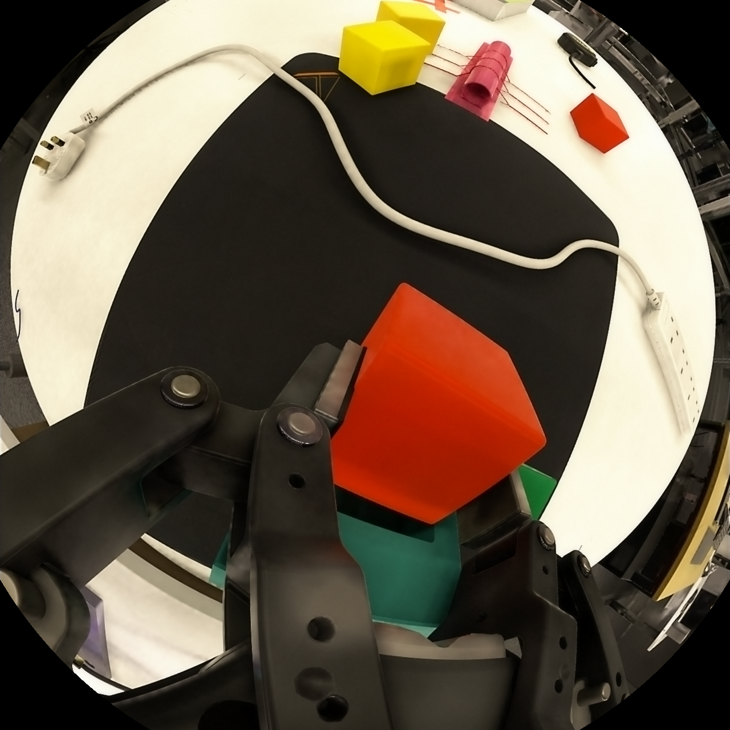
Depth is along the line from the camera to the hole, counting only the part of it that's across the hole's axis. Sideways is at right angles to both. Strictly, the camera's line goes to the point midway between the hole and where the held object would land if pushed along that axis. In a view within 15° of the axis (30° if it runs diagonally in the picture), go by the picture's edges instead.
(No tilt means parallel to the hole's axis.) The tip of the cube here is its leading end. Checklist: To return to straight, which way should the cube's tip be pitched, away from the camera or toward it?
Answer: The tip should be pitched 3° toward the camera.
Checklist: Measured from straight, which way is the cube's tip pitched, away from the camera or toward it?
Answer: The tip is pitched 3° away from the camera.
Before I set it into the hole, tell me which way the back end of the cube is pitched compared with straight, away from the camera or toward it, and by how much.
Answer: Toward the camera by 3°
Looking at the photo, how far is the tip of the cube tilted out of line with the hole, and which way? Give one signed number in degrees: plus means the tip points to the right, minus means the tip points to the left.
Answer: -3°
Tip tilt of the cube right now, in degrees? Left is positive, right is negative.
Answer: +3°
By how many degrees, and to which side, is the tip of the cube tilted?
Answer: 3° to the left
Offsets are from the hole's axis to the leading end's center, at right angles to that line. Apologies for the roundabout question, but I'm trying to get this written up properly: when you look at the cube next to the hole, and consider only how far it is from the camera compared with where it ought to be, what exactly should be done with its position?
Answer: Move it closer to the camera
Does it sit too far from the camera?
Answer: Yes.
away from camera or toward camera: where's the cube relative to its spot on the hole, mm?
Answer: away from camera, 6 mm
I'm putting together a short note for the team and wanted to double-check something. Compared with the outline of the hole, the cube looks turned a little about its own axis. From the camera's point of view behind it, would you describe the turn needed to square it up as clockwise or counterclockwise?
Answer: Counterclockwise
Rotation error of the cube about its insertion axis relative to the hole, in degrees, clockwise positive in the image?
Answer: +2
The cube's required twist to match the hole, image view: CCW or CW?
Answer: CCW
